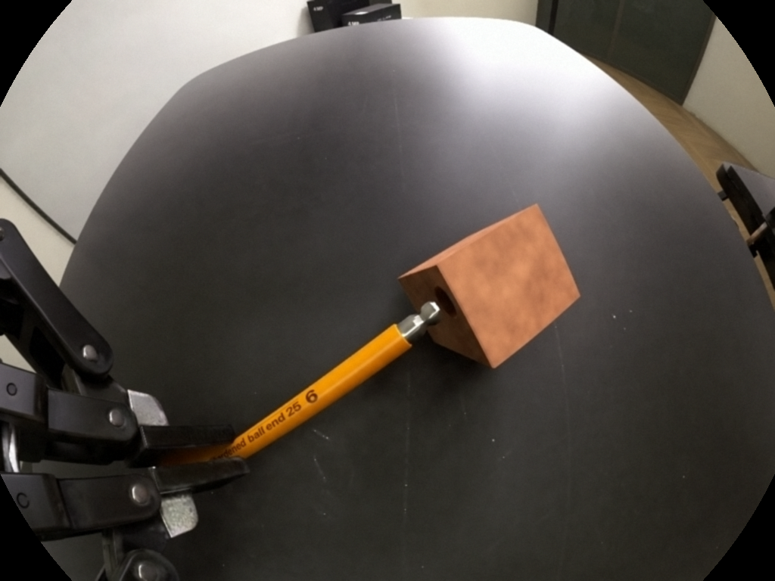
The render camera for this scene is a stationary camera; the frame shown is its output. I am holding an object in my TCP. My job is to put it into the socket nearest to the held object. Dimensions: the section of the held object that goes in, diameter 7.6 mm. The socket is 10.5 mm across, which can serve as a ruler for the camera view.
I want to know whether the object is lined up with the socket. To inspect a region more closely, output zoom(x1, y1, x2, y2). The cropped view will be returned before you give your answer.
zoom(360, 230, 510, 380)
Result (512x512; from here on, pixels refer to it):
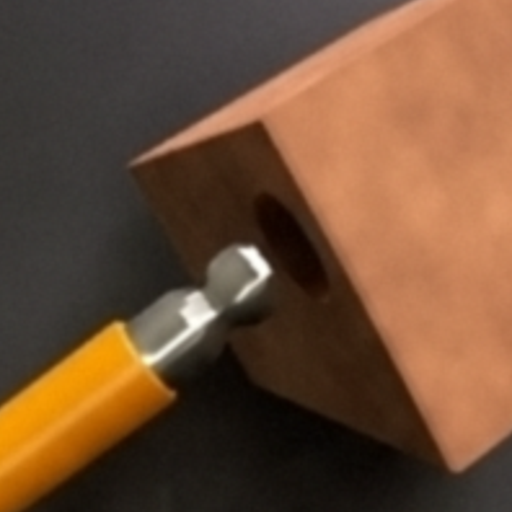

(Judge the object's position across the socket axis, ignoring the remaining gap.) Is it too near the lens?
Yes

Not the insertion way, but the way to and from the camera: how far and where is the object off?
3.6 mm too close to the camera

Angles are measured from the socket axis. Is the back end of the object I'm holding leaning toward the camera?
No.

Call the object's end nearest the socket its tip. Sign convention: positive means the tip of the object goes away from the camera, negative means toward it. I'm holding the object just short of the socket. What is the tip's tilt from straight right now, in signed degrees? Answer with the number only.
-14

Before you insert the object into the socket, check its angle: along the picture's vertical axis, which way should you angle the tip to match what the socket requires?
Down
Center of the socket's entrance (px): (290, 246)
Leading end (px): (269, 266)
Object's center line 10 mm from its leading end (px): (164, 345)
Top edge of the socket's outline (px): (255, 191)
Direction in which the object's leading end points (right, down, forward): [0.79, -0.61, -0.09]
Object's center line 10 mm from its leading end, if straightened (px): (158, 336)
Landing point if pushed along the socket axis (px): (304, 243)
